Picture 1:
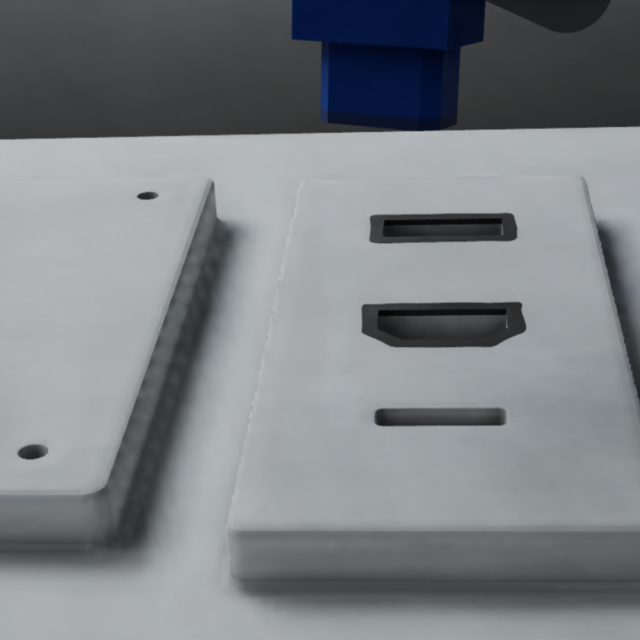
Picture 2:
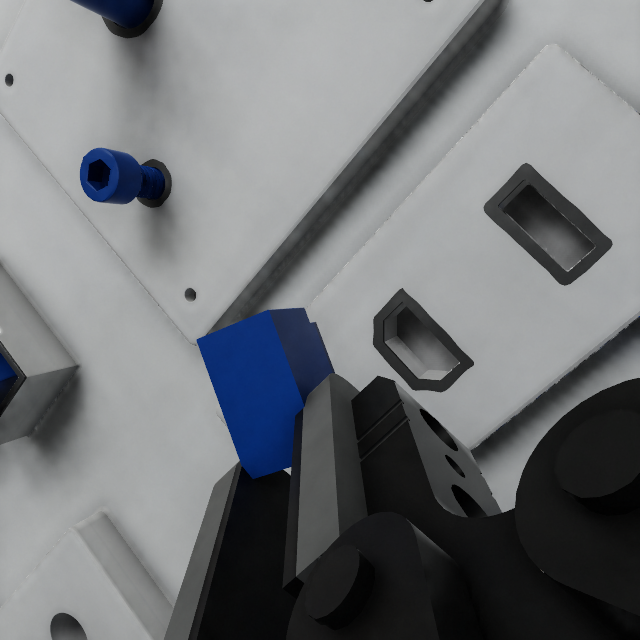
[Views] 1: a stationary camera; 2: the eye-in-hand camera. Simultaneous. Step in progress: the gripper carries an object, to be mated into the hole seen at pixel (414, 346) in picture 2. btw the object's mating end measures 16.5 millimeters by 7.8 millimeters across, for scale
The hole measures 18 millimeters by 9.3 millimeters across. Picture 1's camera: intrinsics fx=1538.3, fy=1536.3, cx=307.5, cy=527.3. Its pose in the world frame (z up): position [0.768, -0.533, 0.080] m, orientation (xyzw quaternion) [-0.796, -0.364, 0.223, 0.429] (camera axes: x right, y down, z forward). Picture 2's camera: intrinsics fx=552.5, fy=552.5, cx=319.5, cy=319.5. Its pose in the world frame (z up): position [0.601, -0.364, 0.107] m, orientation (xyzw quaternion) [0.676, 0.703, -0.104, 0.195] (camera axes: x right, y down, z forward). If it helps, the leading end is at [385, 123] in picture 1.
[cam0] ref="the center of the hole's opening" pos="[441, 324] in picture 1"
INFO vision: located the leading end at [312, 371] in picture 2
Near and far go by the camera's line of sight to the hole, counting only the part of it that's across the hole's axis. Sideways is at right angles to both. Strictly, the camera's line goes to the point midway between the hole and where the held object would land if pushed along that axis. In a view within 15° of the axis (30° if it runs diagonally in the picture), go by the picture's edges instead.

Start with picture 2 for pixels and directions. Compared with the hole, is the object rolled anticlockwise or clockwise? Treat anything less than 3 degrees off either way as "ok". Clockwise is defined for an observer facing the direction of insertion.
Clockwise

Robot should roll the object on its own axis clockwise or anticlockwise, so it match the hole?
anticlockwise

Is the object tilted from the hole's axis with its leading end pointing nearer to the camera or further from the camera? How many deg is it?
Further, 9.5 degrees

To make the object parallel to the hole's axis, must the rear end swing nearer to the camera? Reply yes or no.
No

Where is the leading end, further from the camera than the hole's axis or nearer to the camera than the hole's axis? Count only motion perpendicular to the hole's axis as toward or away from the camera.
Further

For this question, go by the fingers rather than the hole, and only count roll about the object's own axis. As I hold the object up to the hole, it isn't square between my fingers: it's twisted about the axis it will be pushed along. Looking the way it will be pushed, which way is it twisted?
Clockwise

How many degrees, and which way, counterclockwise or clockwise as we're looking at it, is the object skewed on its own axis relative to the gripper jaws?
22.6 degrees clockwise

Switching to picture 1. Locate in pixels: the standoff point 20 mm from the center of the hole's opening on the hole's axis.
[441, 188]

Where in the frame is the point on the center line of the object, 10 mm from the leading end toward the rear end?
[387, 40]

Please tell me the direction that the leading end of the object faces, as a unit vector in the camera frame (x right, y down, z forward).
[-0.01, 0.92, 0.40]

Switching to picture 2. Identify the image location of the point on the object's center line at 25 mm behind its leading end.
[259, 395]

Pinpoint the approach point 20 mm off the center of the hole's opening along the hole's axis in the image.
[387, 362]

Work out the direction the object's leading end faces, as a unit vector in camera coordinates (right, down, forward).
[0.28, -0.04, 0.96]

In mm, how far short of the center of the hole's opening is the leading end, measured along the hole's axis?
31.5 mm

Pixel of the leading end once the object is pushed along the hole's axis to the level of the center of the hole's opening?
[370, 344]

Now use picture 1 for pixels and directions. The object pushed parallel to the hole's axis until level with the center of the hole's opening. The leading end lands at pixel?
[388, 347]
